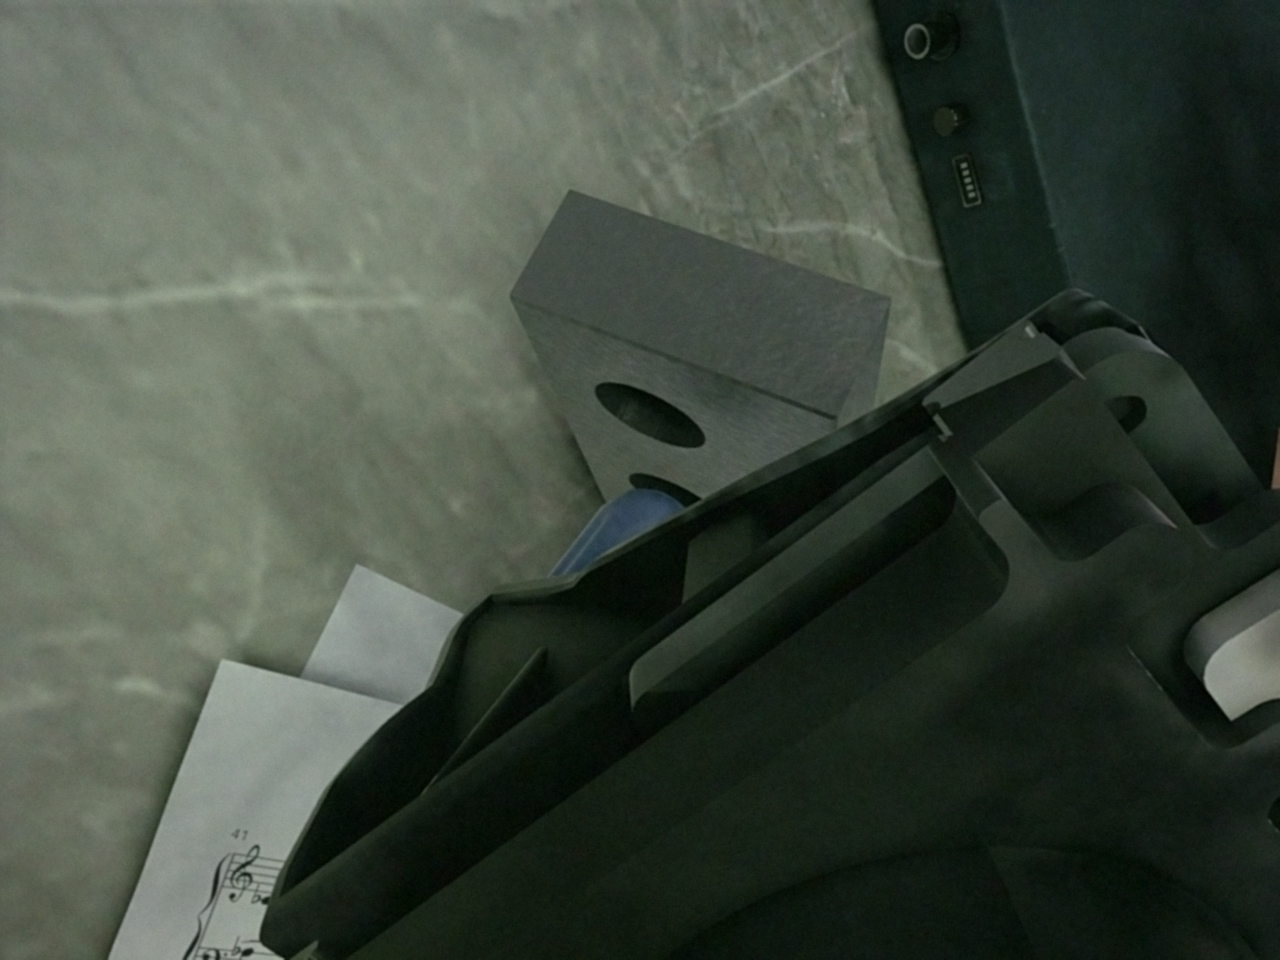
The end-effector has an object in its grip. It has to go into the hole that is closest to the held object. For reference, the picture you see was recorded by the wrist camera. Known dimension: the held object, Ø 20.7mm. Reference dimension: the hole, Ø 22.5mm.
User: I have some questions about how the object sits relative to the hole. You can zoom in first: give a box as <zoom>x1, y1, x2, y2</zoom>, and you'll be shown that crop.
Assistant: <zoom>540, 240, 880, 580</zoom>
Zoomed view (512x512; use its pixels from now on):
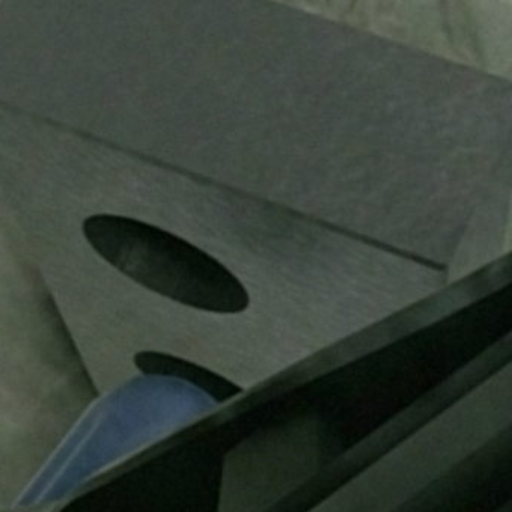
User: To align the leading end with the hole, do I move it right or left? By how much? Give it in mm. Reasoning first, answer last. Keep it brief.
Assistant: Leading end at [200, 404], hole at [165, 265]
Gap along the axis ≈ 13.8 mm
Pushed straight in, it lands at [248, 306]
Its miss has a component of 92.7 px right
Scale that way ≈ 8.21 px/mm
Offset = 92.7 / 8.21 = 11.3 mm
=> left, 11.3 mm
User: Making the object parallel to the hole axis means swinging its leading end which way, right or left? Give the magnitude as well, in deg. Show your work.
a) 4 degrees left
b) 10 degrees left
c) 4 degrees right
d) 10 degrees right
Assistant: Leading end at [200, 404]
10 mm back along its center line: [151, 469]
If it were straight, that would be at [164, 478]
The difference has a component of 15.2 px left
At about 8.5 px/mm, that's 15.2 / 8.5 = 1.8 mm
Its rear end leans asin(1.8 / 10) = 10° that way, so its leading end points right
=> b
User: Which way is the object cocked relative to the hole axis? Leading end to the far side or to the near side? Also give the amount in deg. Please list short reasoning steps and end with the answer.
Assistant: Leading end at [200, 404]
10 mm back along its center line: [151, 469]
If it were straight, that would be at [164, 478]
The difference has a component of 0.7 px to the near side
At about 1.81 px/mm, that's 0.7 / 1.81 = 0.4 mm
Its rear end leans asin(0.4 / 10) = 2° that way, so its leading end points to the far side
=> far side, 2 degrees
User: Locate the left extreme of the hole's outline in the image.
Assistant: [82, 224]
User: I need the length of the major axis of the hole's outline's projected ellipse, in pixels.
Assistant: 185 px
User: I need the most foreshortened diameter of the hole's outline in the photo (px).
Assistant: 60 px
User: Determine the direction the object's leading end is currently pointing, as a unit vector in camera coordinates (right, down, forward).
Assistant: [0.58, -0.76, 0.30]
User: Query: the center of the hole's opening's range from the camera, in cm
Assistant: 20.0 cm
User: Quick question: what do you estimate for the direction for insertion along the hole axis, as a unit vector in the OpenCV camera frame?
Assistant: [0.43, -0.86, 0.27]
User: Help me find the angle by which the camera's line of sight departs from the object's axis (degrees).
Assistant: 73 degrees
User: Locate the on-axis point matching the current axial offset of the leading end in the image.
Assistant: [115, 362]
